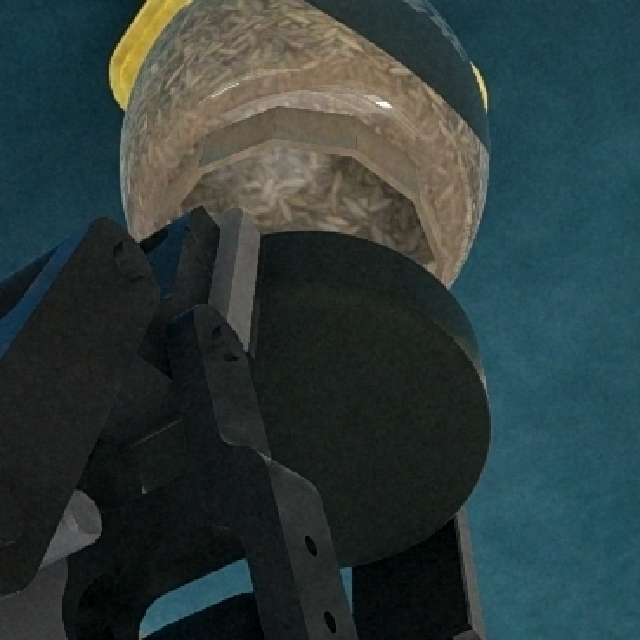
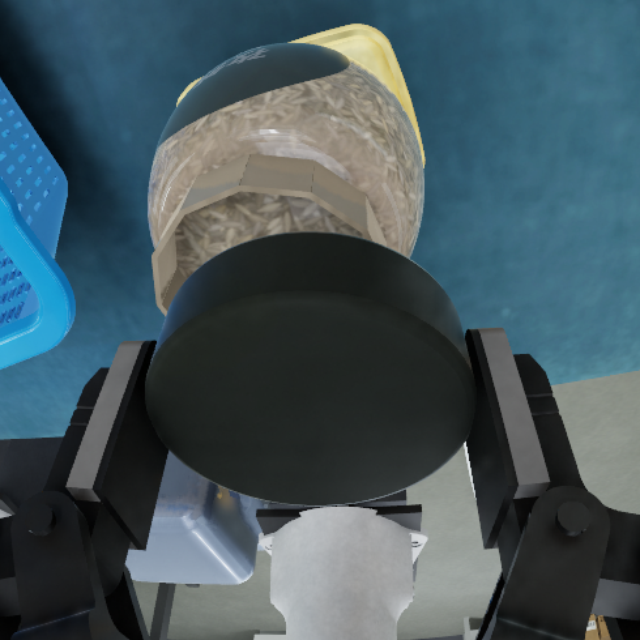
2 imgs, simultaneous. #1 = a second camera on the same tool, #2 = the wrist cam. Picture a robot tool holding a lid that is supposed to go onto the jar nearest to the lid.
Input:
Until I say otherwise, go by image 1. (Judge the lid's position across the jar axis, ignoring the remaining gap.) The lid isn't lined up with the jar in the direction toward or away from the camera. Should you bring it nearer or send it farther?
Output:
Nearer
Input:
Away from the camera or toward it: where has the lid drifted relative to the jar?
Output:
Away from it
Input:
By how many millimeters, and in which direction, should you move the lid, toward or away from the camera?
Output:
11 mm toward the camera
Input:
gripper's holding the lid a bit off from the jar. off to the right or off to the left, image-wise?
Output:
to the right
